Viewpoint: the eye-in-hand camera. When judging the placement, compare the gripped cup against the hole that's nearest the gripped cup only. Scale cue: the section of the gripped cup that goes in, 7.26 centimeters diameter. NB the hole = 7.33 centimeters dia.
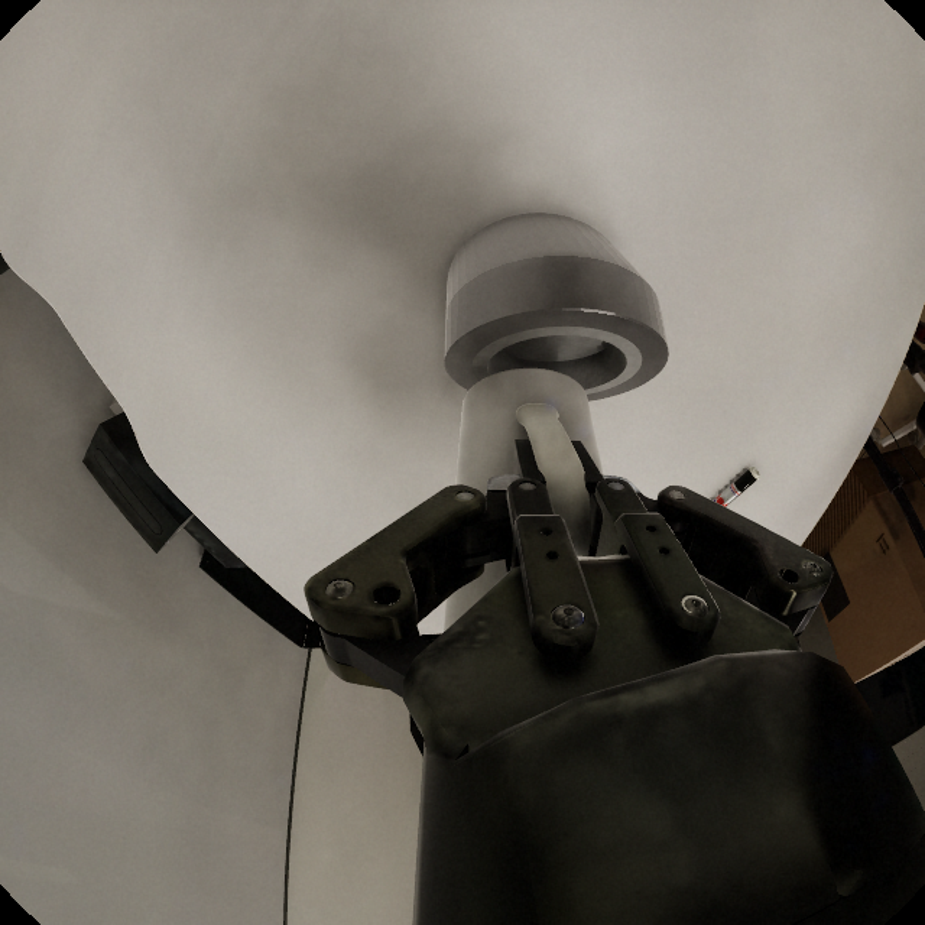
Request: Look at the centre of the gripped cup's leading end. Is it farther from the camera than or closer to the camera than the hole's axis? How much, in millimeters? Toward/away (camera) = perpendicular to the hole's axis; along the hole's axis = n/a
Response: 21 mm farther
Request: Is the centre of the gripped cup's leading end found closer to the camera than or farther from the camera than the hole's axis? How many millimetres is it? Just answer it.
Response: 21 mm farther
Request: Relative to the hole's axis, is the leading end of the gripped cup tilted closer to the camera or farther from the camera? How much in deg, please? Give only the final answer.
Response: 12° farther
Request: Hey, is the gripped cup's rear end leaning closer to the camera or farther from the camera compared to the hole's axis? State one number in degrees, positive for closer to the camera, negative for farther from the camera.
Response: 12
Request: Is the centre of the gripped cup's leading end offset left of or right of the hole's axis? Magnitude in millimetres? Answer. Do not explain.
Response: 18 mm left
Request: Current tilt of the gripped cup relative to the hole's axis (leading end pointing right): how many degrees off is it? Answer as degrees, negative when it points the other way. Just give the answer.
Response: -2
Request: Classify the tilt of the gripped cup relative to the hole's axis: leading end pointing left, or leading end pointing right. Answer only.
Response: Left
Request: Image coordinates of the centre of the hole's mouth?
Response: [557, 368]
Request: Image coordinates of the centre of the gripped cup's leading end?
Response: [525, 404]
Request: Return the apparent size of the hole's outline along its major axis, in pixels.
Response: 139
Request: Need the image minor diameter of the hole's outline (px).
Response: 58
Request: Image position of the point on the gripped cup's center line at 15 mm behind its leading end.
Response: [526, 427]
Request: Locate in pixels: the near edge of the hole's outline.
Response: [558, 335]
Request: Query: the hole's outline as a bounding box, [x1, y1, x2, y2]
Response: [487, 335, 626, 393]
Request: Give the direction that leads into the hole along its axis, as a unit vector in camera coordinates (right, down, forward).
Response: [0.01, -0.98, 0.20]
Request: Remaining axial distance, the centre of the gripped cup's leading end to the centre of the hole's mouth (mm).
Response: 12 mm
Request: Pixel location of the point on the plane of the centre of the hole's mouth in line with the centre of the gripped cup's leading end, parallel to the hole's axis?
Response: [524, 384]
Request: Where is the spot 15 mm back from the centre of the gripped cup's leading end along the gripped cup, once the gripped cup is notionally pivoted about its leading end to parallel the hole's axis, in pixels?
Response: [525, 430]
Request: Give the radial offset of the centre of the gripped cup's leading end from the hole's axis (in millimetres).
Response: 28
